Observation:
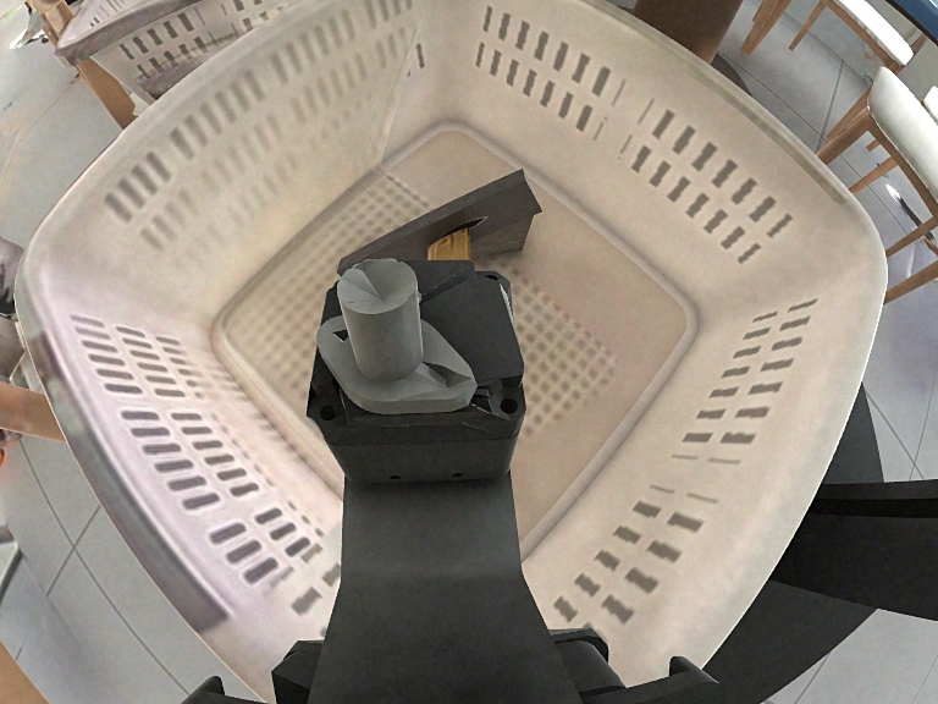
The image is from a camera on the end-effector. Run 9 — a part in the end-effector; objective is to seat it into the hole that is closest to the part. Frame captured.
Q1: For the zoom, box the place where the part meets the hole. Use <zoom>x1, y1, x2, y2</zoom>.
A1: <zoom>390, 150, 530, 290</zoom>
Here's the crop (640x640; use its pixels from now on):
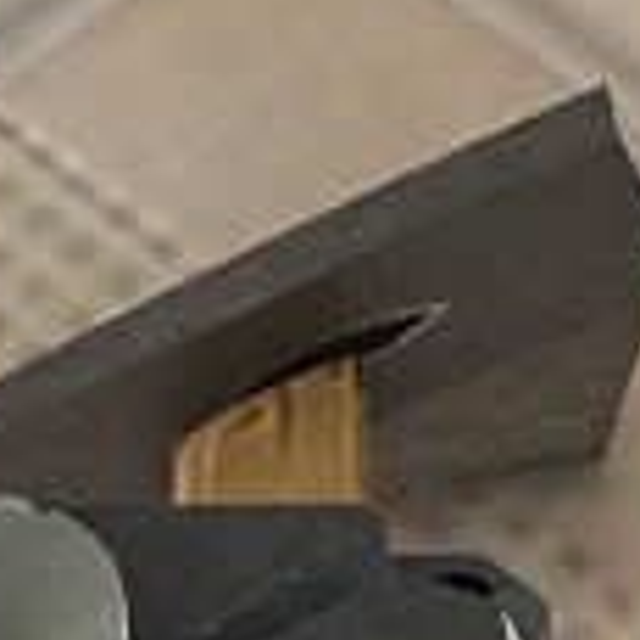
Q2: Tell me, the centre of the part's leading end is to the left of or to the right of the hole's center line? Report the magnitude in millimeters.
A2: 9.5 mm left
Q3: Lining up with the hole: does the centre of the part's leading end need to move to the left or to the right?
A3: Right
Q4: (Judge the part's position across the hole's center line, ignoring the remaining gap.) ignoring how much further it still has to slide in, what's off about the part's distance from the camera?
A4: it's too far
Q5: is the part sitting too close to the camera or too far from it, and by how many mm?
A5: too far from the camera, 5.7 mm
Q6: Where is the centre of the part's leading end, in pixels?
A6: (266, 398)
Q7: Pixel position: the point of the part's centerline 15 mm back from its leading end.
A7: (266, 458)
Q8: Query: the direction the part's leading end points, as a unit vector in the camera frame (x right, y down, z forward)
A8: [-0.03, -0.77, 0.64]
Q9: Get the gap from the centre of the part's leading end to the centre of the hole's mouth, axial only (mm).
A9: 2.9
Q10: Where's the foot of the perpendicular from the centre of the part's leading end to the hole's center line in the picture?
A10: (330, 368)
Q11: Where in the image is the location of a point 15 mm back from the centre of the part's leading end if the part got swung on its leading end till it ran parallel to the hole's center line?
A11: (265, 461)
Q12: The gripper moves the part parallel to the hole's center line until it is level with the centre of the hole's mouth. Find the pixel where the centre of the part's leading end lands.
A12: (267, 387)
